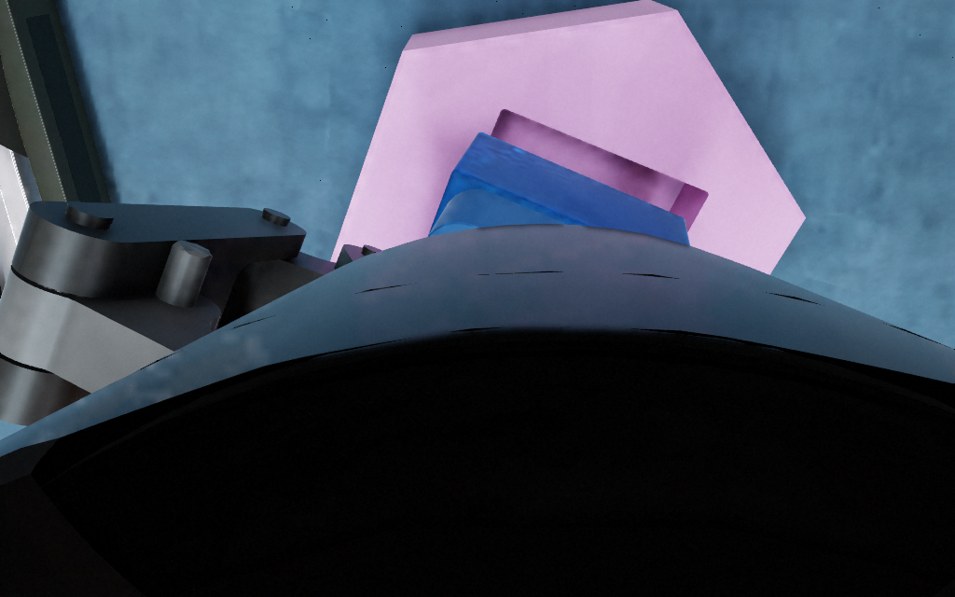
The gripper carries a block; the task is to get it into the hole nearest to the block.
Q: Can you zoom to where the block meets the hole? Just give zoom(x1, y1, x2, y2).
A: zoom(300, 40, 850, 590)
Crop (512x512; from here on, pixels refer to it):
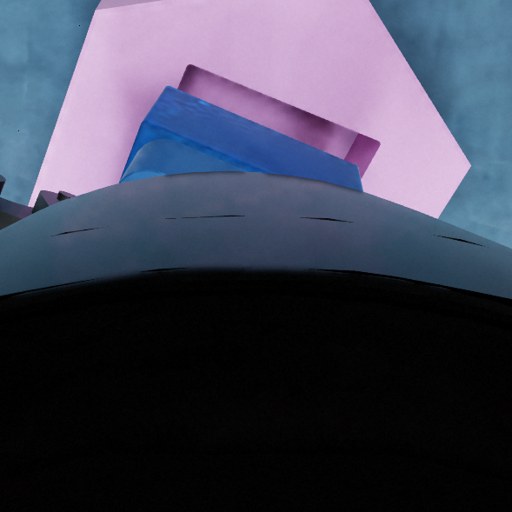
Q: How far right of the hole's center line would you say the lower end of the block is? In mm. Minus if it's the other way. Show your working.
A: Leading end at (222, 212), hole at (242, 196)
Gap along the axis ≈ 12.4 mm
Pushed straight in, it lands at (219, 197)
Its miss has a component of 22.3 px left
Scale that way ≈ 2.88 px/mm
Offset = 22.3 / 2.88 = 7.7 mm
Answer: -7.7
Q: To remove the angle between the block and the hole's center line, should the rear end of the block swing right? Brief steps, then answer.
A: Leading end at (222, 212)
10 mm back along its center line: (219, 225)
If it were straight, that would be at (224, 225)
The difference has a component of 5.4 px left
At about 3.13 px/mm, that's 5.4 / 3.13 = 1.7 mm
Its rear end leans asin(1.7 / 10) = 10° that way, so its leading end points right
Answer: Yes
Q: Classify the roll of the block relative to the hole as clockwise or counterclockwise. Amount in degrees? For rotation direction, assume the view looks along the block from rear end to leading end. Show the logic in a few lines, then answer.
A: Across its leading end, its midline runs from (131, 174) to (312, 250)
Matched to the hole, that would run from (132, 172) to (311, 251)
So it's rolled about 1° counterclockwise
Answer: Counterclockwise, 1°
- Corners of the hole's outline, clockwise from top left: (188, 62), (382, 142), (287, 308), (112, 246)
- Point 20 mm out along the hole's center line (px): (248, 220)
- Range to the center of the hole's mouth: 24.3 cm
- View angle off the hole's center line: 24°
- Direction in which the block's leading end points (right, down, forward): [0.17, -0.45, 0.88]
